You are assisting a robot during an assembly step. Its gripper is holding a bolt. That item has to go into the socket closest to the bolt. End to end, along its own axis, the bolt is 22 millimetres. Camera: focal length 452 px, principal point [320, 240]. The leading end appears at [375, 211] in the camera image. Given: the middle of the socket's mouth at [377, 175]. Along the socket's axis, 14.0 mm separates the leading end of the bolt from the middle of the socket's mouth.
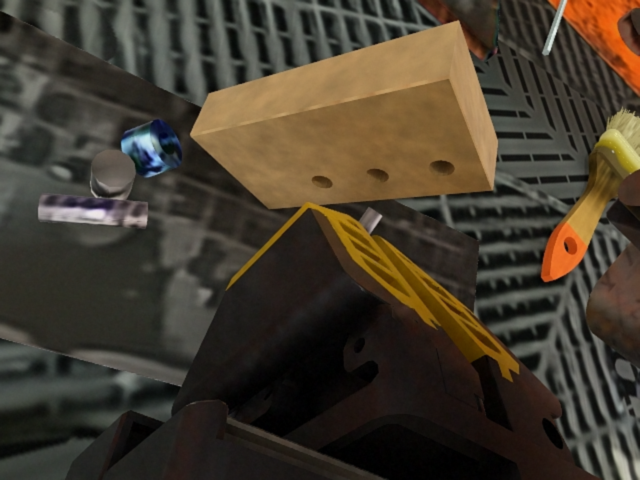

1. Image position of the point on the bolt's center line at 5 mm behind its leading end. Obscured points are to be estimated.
[366, 224]
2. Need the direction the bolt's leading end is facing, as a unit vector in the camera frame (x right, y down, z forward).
[0.56, -0.83, -0.08]
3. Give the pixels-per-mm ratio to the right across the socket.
3.1
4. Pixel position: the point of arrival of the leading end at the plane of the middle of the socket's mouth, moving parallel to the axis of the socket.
[383, 174]
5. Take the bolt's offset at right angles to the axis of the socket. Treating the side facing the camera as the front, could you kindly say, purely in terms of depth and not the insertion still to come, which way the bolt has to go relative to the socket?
Toward the back
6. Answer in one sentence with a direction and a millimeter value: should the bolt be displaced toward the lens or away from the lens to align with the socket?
It should be displaced 1.3 mm away from the lens.
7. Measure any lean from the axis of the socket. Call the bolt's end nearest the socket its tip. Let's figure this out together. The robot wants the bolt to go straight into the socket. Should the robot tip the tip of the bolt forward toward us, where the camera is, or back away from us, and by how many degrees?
Back away from us, 27.6 degrees.
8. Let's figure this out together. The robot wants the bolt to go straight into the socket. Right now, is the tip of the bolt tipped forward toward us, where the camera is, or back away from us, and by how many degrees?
Forward toward us, 27.6 degrees.
